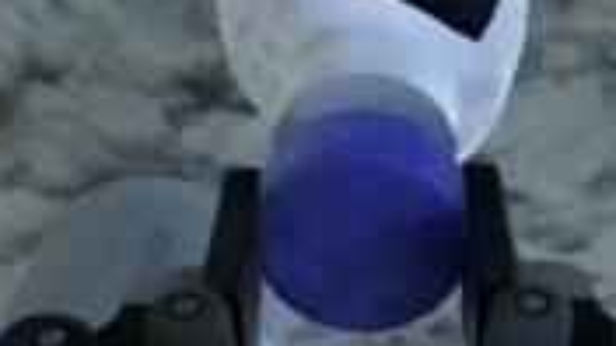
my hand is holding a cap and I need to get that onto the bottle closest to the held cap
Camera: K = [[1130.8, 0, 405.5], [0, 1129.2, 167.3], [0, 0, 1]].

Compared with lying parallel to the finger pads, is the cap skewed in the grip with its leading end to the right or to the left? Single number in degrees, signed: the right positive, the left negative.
0
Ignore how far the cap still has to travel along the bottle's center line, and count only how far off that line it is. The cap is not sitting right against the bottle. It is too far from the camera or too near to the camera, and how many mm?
Too far from the camera, by 6.1 mm.
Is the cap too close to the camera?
No.
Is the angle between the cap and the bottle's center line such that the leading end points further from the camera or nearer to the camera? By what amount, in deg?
5 degrees further
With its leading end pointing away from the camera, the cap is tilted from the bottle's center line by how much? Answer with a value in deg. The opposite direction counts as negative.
5
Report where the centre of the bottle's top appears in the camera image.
[363, 153]
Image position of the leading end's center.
[363, 202]
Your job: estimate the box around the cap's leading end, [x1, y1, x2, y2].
[259, 108, 468, 287]
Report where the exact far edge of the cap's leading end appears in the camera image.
[358, 287]
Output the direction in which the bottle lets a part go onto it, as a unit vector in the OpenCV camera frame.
[0.01, -0.59, 0.80]
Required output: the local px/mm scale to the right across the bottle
5.3
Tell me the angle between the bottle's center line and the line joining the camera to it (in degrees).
36
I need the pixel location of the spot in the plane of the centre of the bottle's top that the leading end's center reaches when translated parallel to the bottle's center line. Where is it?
[365, 179]
